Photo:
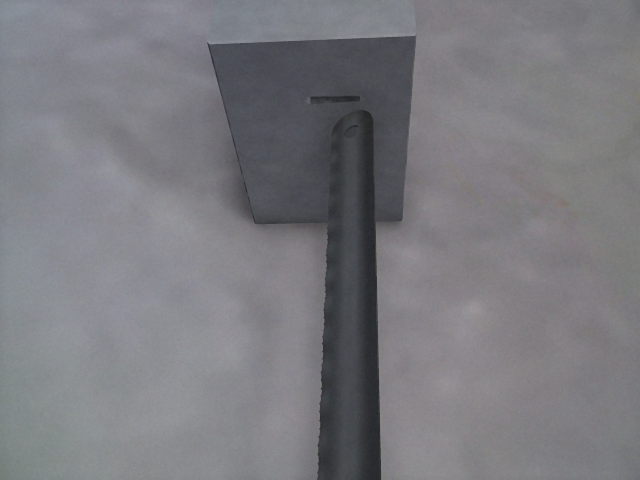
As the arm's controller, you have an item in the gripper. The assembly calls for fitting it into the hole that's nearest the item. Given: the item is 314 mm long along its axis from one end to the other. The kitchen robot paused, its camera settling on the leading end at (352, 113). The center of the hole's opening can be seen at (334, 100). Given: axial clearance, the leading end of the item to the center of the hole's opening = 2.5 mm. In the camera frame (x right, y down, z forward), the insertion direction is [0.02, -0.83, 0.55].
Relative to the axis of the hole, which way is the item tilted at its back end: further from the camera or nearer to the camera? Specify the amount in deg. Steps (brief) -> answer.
If it were straight, the item would be seen about 45° from end-on
It's seen about 39° from end-on
Its back end leans 45 - 39 = 6° nearer to the camera, so its leading end points further from the camera
=> 6 degrees nearer

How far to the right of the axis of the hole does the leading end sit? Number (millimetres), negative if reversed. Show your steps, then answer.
Leading end at (352, 113), hole at (334, 100)
Gap along the axis ≈ 2.5 mm
Pushed straight in, it lands at (352, 105)
Its miss has a component of 17.4 px to the right
Scale that way ≈ 4.29 px/mm
Offset = 17.4 / 4.29 = 4.1 mm
=> 4.1

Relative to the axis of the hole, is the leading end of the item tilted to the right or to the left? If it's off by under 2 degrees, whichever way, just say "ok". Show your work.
Leading end at (352, 113)
50 mm back along its center line: (350, 290)
If it were straight, that would be at (355, 305)
The difference has a component of 5.1 px to the left
At about 5.4 px/mm, that's 5.1 / 5.4 = 0.9 mm
Its back end leans asin(0.9 / 50) = 1° that way, so its leading end points to the right
=> ok

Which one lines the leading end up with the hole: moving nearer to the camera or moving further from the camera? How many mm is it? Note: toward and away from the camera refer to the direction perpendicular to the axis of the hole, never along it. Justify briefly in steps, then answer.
Leading end at (352, 113), hole at (334, 100)
Gap along the axis ≈ 2.5 mm
Pushed straight in, it lands at (352, 105)
Its miss has a component of 5.5 px further from the camera
Scale that way ≈ 3.13 px/mm
Offset = 5.5 / 3.13 = 1.8 mm
=> 1.8 mm nearer

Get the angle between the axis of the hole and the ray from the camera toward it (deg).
44

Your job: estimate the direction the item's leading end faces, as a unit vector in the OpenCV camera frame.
[0.04, -0.77, 0.63]
